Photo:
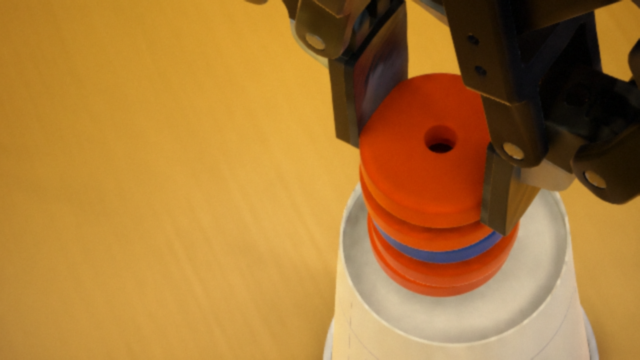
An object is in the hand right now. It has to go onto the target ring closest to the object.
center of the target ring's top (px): [437, 164]
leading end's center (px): [440, 159]
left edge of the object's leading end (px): [360, 163]
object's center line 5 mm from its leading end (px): [440, 149]
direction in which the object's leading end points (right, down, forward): [0.06, 0.48, 0.87]
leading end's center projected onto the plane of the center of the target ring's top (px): [440, 165]

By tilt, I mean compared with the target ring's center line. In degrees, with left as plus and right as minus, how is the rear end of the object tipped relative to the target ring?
-2°

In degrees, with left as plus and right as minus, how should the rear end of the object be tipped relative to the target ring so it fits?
+2°

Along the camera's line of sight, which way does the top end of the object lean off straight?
Away from the camera

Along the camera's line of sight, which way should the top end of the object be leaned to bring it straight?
Toward the camera
